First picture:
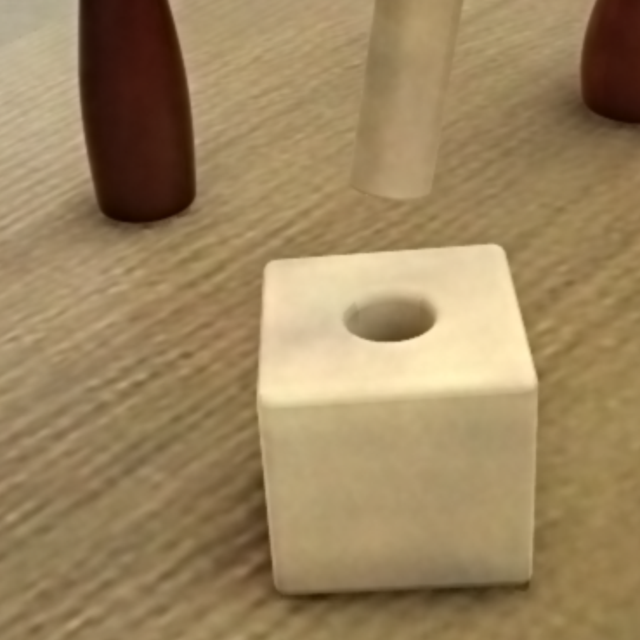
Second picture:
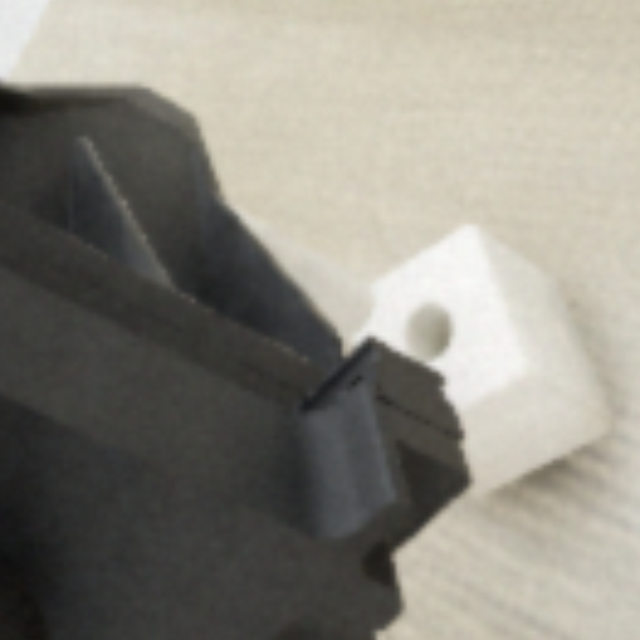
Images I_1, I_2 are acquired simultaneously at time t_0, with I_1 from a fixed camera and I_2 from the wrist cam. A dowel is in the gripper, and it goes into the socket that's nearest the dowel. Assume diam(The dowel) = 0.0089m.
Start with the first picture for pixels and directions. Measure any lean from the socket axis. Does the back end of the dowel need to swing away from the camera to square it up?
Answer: No
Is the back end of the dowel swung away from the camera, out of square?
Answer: Yes
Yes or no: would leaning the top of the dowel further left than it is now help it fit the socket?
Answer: yes
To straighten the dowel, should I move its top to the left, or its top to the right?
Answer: Top to the left
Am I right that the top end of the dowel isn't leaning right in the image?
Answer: No
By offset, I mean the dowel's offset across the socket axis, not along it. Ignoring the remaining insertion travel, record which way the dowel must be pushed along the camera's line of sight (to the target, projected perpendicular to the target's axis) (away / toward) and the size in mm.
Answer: Toward, 4 mm
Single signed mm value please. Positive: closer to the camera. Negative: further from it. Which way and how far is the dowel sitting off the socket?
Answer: -4
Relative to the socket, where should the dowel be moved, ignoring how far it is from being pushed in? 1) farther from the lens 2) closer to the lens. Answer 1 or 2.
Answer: 2
